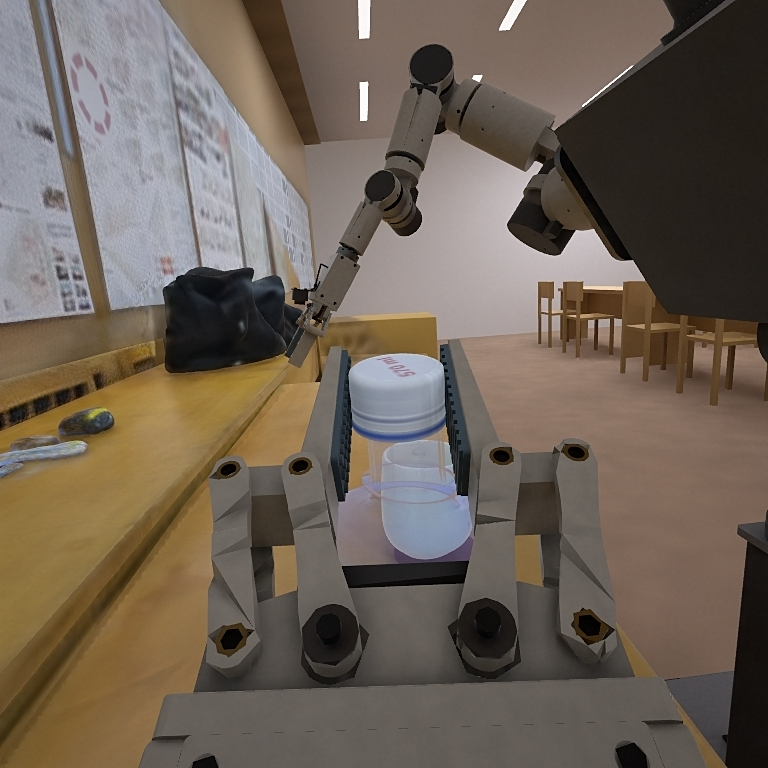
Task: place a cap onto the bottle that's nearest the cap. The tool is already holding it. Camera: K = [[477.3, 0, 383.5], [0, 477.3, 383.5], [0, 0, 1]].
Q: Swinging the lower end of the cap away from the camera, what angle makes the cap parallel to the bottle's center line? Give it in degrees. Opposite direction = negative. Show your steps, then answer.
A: Lower end at [399, 421]
20 mm back along its center line: [396, 368]
If it were straight, that would be at [395, 366]
The difference has a component of 1.4 px towards the camera
At about 0.52 px/mm, that's 1.4 / 0.52 = 2.7 mm
Its upper end leans asin(2.7 / 20) = 8° that way, so its lower end points away from the camera
Answer: -8

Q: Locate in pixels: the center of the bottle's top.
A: [404, 433]

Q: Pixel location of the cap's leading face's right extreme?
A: [446, 418]

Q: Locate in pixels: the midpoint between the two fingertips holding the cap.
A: [396, 368]

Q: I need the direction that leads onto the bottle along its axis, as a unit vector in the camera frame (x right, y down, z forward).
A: [0.07, 0.97, 0.21]

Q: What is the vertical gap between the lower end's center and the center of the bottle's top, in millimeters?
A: 3.7 mm

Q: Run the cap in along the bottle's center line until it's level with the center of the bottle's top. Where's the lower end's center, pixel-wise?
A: [399, 431]

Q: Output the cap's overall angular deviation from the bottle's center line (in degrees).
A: 8°
